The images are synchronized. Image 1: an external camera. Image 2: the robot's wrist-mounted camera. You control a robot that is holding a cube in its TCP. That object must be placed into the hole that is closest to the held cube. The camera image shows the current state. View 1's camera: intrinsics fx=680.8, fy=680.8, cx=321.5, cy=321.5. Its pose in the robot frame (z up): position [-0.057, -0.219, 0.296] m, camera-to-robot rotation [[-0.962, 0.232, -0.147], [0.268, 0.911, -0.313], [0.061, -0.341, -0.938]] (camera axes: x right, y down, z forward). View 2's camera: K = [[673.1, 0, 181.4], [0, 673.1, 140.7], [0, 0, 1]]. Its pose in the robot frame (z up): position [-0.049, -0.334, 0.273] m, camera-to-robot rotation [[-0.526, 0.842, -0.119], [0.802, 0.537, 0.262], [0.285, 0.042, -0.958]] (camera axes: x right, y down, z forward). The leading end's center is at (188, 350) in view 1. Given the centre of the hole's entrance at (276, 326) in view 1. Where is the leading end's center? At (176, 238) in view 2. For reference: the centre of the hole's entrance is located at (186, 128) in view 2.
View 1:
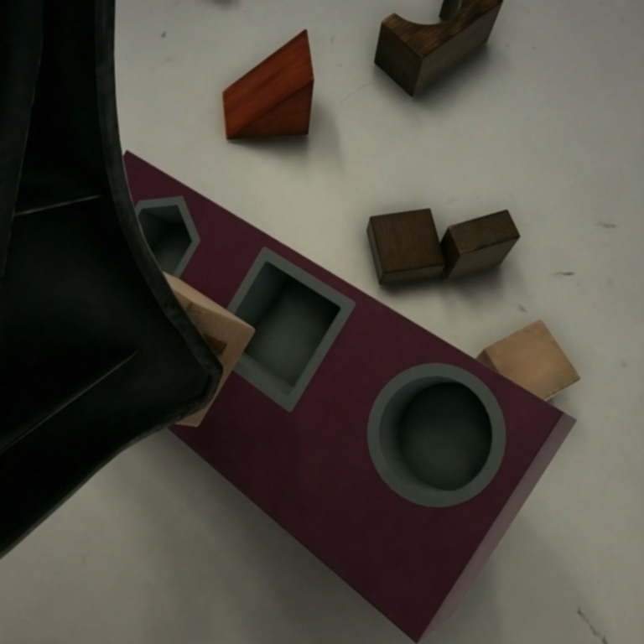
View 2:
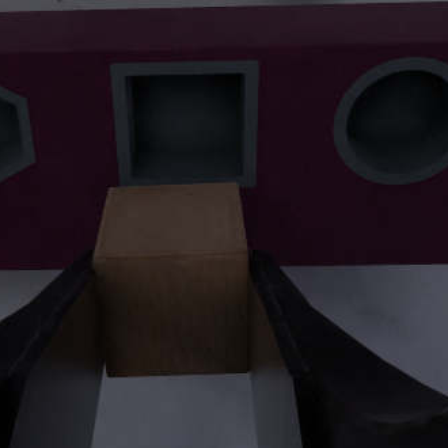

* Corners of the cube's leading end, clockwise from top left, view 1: (179, 279), (257, 330), (198, 428), (125, 370)
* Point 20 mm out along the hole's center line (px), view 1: (242, 314)
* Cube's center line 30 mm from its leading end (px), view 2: (174, 319)
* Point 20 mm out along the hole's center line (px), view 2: (185, 163)
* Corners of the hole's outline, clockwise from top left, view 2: (124, 75), (245, 73), (243, 176), (131, 178)
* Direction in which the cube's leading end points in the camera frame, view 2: [0.01, -0.41, 0.91]
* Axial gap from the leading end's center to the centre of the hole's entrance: 29.6 mm
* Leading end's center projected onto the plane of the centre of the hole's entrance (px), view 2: (178, 176)
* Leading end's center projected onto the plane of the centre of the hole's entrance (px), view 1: (245, 364)
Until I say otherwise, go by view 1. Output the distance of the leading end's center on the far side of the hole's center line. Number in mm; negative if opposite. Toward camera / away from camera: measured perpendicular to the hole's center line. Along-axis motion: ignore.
6.6
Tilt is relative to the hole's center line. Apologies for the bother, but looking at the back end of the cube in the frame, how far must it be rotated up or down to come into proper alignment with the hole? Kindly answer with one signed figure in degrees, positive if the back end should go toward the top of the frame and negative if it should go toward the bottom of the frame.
-2°
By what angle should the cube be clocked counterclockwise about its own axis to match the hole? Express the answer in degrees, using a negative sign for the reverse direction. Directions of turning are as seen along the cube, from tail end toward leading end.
-1
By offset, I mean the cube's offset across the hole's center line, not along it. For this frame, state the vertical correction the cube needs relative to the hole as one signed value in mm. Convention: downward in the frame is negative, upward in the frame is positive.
+13.9 mm
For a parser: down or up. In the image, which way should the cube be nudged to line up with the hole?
up
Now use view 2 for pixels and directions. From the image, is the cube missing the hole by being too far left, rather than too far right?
Yes
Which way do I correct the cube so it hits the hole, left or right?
right
